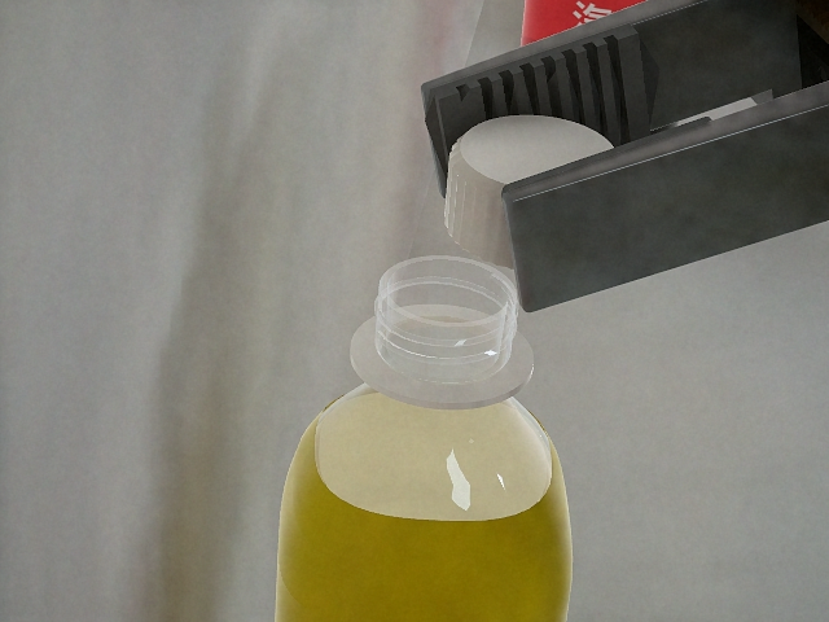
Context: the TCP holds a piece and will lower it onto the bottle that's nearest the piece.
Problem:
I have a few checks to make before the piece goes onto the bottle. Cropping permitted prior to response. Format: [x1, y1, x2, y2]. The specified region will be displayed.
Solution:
[320, 30, 750, 460]
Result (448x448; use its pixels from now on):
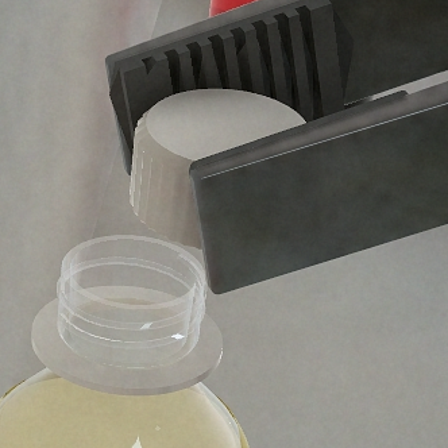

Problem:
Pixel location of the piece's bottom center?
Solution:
(219,207)

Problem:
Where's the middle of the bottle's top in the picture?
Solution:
(133,271)

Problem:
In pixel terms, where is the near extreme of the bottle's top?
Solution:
(128,309)

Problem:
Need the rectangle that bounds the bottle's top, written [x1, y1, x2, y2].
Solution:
[61, 234, 204, 309]

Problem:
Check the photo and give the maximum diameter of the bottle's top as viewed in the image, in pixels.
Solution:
144 px

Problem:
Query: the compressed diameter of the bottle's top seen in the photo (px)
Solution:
74 px

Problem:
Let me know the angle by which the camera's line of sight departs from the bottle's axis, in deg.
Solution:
59°

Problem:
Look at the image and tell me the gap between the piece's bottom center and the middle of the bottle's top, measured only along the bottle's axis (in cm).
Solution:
2.03 cm

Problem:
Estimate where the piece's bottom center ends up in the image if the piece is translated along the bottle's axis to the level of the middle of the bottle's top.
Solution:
(208,310)

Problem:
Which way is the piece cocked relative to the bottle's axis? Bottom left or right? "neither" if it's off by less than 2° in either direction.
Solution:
neither

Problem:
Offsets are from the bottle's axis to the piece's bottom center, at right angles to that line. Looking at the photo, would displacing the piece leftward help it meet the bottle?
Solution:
Yes

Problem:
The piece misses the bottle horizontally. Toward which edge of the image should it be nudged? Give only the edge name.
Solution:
left

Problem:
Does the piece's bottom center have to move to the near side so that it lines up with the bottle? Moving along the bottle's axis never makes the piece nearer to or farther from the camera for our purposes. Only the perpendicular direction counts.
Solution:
no

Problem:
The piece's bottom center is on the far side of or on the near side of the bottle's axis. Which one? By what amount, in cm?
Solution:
near side, 1.04 cm
